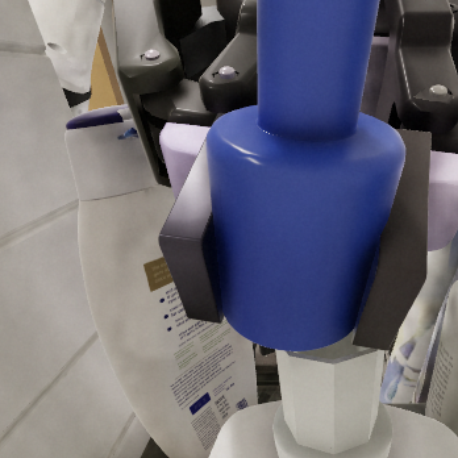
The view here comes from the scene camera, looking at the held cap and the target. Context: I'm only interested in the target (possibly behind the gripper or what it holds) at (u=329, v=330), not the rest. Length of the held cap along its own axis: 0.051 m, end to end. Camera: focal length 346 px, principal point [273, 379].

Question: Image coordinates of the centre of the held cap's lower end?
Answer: [291, 300]
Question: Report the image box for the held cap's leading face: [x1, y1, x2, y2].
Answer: [221, 260, 360, 352]
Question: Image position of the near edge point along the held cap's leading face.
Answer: [288, 352]
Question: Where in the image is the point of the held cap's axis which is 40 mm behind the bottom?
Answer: [314, 45]
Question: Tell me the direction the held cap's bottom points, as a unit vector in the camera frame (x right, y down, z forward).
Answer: [-0.03, 0.63, 0.78]
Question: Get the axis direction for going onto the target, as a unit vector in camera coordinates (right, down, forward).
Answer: [0.11, 0.77, 0.63]
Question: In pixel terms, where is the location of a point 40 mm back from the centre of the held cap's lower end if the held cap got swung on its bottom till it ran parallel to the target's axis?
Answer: [269, 45]
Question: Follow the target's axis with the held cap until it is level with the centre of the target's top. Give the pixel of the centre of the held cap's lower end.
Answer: [294, 329]
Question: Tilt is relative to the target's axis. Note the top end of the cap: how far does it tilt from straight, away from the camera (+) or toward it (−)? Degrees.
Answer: -11°
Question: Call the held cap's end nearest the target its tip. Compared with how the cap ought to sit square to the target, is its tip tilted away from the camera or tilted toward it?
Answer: Away from the camera
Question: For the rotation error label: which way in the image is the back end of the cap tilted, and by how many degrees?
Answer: Right, 9°
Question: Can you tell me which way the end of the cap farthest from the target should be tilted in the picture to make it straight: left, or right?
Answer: Left
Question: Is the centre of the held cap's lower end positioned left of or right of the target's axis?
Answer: Left
